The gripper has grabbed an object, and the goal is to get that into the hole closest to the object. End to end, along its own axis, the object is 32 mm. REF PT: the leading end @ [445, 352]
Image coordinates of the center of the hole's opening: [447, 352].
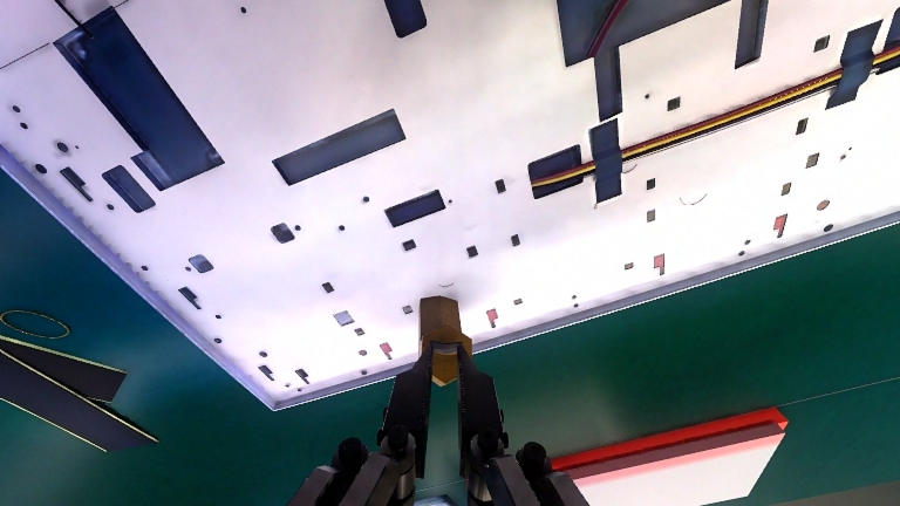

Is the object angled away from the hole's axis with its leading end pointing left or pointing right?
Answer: Right

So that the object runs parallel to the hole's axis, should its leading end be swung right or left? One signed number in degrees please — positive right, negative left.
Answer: -6

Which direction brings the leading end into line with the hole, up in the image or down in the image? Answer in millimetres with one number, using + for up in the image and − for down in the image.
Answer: 0.2

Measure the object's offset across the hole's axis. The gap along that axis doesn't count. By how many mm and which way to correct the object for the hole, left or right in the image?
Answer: 1.5 mm right

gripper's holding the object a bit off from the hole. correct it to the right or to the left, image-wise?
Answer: to the right

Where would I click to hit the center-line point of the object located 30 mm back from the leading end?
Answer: [446, 343]

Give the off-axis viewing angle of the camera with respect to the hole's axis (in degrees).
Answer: 10°

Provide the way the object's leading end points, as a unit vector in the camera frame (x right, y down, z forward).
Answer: [-0.03, 0.43, 0.90]

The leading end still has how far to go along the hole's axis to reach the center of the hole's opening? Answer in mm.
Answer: Can't tell exactly when looking along the axis: probably 0 to 11 mm. A side view would help.

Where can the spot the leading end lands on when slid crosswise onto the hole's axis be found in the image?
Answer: [447, 352]

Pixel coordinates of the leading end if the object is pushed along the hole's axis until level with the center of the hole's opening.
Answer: [444, 353]

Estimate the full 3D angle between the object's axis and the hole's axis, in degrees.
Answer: 6°
